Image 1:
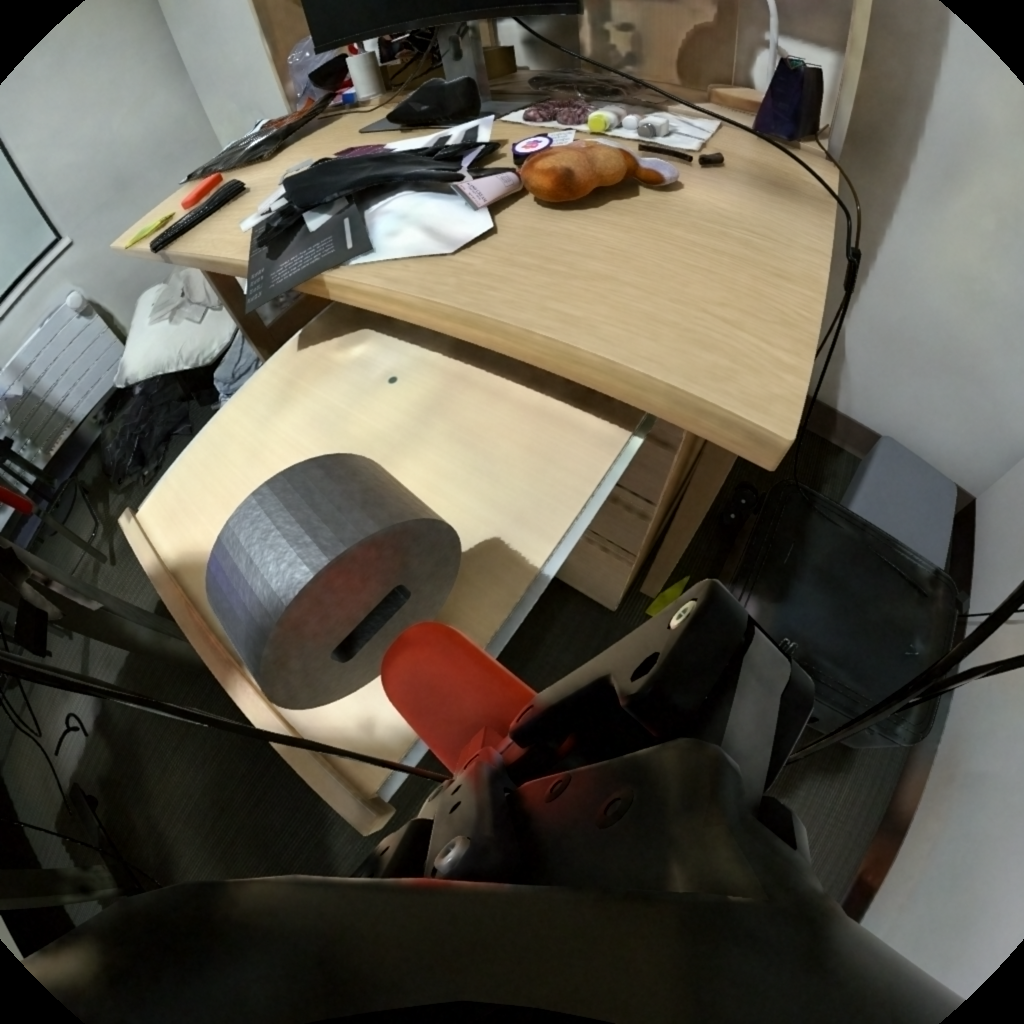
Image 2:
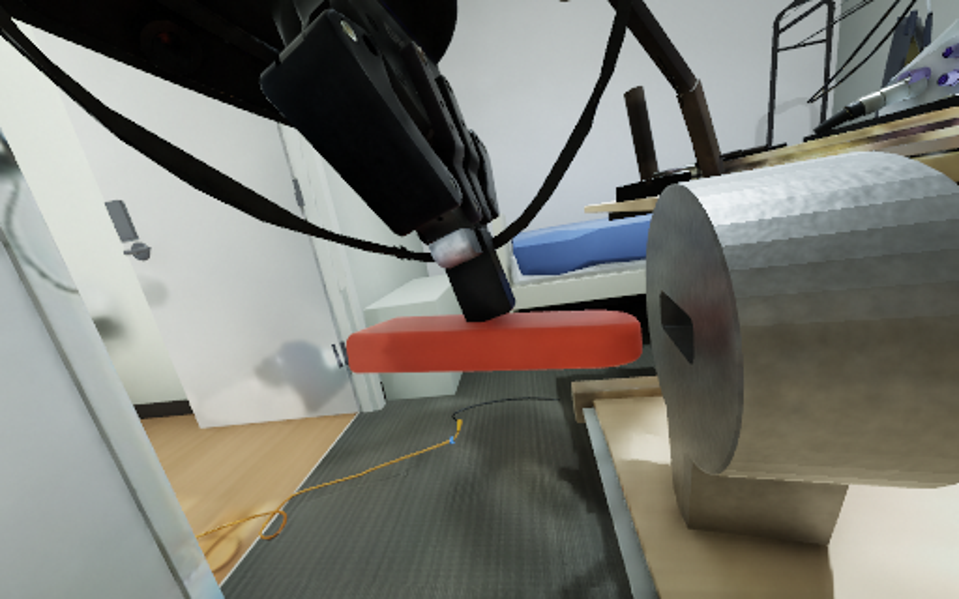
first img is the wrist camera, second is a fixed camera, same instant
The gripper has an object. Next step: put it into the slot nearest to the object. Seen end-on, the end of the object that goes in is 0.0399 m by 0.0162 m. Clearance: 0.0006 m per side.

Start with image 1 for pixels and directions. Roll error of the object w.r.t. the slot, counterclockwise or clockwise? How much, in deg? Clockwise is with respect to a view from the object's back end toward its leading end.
Counterclockwise, 8 deg

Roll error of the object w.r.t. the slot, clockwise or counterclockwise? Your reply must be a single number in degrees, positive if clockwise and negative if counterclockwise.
-8

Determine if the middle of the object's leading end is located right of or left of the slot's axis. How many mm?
Right, 3.9 mm

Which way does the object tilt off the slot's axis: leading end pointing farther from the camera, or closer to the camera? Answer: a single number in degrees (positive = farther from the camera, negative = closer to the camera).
1

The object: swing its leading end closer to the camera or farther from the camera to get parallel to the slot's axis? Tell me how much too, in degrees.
Closer, 1 deg
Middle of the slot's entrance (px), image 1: (371, 625)
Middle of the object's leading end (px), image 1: (400, 641)
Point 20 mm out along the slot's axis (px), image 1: (404, 660)
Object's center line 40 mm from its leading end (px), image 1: (473, 713)
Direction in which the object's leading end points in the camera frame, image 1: [-0.73, -0.56, 0.40]
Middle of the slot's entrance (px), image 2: (674, 323)
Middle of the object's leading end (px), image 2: (639, 334)
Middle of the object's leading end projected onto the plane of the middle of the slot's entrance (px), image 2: (677, 332)
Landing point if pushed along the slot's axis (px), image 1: (380, 619)
